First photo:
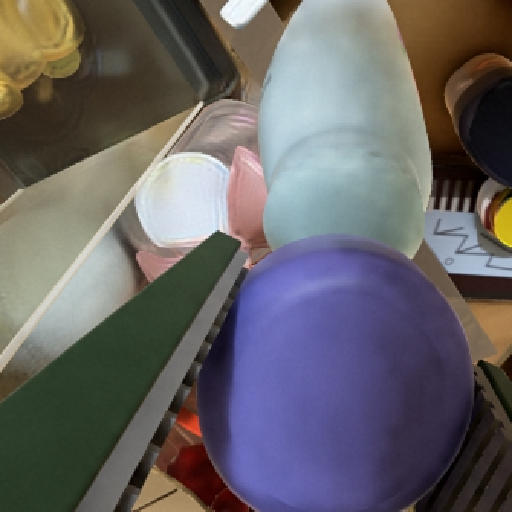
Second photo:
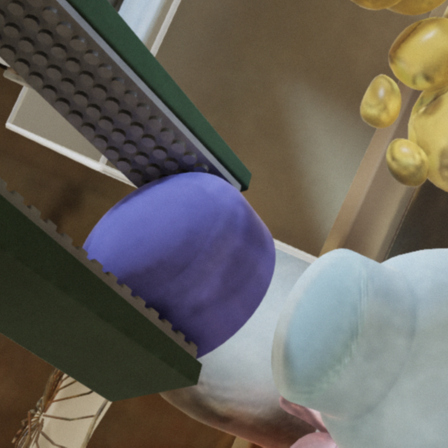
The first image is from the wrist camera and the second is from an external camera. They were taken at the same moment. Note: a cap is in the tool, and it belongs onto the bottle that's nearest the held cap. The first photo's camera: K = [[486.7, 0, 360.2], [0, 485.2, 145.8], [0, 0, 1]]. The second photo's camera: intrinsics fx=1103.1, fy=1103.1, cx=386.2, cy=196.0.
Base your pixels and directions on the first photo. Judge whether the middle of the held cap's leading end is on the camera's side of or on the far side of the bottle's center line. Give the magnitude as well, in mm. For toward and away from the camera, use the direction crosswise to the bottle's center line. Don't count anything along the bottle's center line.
far side, 3.4 mm
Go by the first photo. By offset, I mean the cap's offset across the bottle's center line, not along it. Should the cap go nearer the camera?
Yes
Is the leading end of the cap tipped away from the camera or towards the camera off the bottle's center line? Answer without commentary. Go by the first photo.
away
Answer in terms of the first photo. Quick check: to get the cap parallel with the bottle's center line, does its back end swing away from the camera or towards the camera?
away
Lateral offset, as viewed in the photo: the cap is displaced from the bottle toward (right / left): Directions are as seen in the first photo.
Left
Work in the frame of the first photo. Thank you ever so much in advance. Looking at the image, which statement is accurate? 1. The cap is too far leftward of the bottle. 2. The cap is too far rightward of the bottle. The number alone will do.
1
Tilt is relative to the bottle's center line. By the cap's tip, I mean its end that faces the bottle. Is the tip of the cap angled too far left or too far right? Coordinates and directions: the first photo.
Too far left
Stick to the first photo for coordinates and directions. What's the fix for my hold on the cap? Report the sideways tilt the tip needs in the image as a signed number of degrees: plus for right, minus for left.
4.2°
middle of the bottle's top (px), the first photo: (344, 226)
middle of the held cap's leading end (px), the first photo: (334, 352)
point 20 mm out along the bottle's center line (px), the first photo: (341, 286)
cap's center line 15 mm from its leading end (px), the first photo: (339, 395)
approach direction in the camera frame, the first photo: [-0.01, -0.45, 0.89]
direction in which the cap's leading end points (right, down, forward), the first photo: [-0.10, 0.00, 0.99]
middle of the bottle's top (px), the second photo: (318, 324)
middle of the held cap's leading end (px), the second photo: (190, 285)
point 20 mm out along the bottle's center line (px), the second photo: (247, 296)
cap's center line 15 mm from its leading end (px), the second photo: (154, 245)
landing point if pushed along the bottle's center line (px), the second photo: (309, 332)
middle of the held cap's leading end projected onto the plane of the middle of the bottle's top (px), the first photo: (340, 238)
